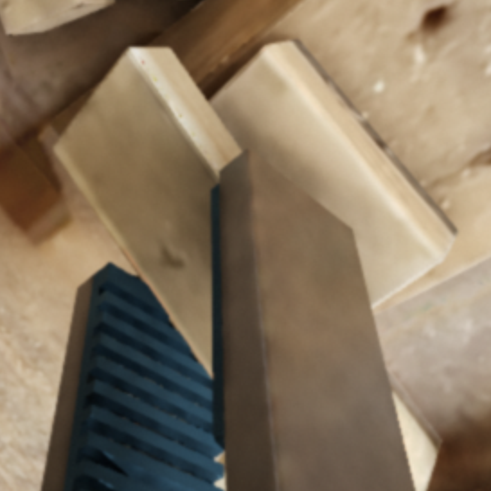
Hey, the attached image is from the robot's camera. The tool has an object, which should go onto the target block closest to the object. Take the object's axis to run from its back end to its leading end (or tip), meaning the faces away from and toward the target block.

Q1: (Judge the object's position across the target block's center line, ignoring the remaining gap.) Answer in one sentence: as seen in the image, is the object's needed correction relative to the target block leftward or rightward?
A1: Its needed correction is rightward.
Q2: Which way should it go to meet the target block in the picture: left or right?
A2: Right
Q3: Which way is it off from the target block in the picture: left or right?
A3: Left
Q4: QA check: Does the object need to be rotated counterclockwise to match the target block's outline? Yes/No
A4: Yes
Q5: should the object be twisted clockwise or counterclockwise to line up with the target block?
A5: counterclockwise
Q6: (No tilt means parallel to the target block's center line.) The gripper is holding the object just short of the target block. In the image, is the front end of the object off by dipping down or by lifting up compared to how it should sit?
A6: down
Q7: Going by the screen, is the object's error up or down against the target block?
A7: The error is down on the screen.
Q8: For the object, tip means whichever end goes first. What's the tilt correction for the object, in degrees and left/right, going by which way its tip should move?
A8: 2° left
